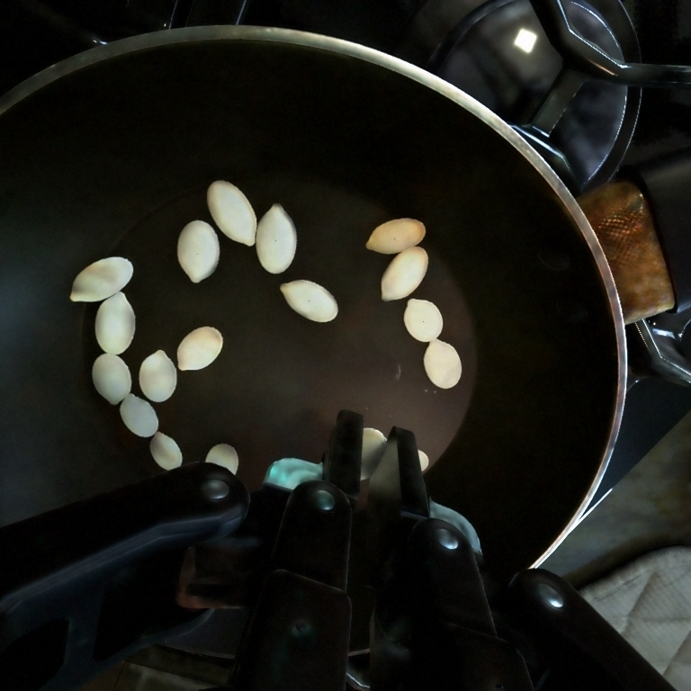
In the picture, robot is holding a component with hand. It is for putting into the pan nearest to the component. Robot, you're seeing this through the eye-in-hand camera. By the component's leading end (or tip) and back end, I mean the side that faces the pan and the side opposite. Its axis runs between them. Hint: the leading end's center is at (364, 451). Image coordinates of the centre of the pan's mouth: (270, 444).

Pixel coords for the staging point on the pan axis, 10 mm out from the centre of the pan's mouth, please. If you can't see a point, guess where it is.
(264, 467)

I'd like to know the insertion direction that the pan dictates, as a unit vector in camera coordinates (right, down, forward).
[-0.01, -0.43, 0.90]

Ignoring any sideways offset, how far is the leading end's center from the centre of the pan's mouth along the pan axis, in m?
0.0028 m

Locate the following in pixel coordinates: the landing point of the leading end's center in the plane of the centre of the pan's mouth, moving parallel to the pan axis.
(363, 444)

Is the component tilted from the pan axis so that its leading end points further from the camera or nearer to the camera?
Nearer

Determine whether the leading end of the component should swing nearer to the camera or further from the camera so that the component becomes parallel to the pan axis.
Further

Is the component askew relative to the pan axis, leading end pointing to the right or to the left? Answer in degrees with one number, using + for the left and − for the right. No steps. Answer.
-8.7

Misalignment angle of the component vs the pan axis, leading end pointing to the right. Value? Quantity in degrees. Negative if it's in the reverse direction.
8.7
